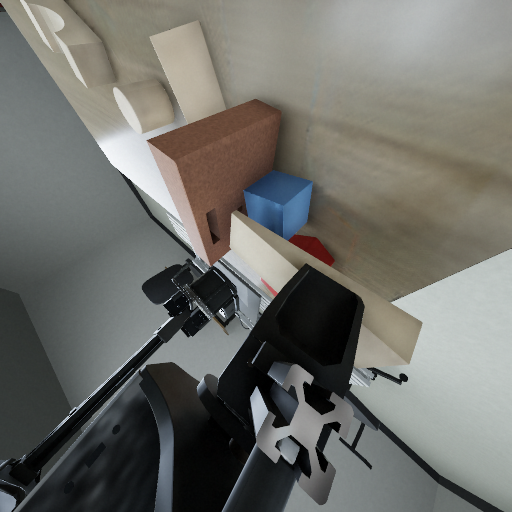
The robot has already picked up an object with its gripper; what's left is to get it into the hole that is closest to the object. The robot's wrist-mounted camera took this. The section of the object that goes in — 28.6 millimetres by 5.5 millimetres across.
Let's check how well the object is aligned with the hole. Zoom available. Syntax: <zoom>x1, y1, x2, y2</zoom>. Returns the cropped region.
<zoom>200, 100, 470, 370</zoom>
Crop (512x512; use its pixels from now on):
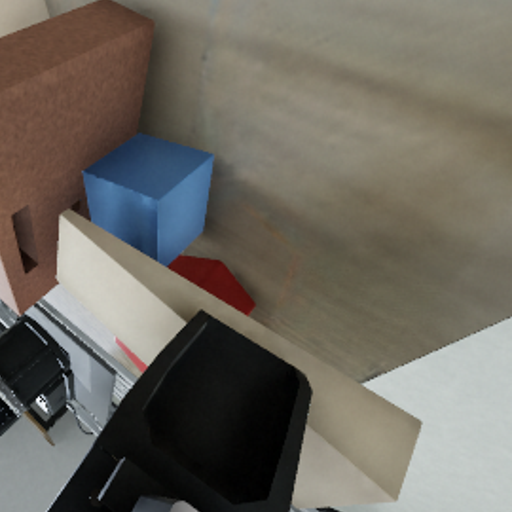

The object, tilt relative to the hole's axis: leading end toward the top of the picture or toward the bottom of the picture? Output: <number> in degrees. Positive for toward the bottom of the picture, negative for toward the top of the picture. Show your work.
Leading end at (61,247)
50 mm back along its center line: (199,353)
If it were straight, that would be at (197,356)
The difference has a component of 3.2 px toward the top of the picture
At about 3.85 px/mm, that's 3.2 / 3.85 = 0.8 mm
Its tail end leans asin(0.8 / 50) = 1° that way, so its leading end points toward the bottom of the picture
=> 1

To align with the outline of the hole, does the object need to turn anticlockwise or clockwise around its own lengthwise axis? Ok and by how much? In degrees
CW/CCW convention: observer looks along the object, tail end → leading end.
anticlockwise, 7°

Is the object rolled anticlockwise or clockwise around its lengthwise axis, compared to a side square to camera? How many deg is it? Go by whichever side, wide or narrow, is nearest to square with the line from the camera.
clockwise, 35°

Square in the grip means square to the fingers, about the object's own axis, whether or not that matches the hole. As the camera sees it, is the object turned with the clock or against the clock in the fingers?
with

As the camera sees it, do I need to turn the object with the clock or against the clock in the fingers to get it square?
against

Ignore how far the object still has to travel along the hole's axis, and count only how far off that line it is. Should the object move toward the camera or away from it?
away

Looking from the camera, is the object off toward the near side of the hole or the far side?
Near side
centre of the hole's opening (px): (26,243)
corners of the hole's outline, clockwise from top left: (10,215), (28,203), (39,264), (25,274)
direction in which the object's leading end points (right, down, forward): [-0.76, -0.60, 0.27]
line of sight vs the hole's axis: 58°
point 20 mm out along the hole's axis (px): (71,280)
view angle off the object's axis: 63°
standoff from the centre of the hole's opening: 11.3 mm
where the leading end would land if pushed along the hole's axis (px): (35,226)
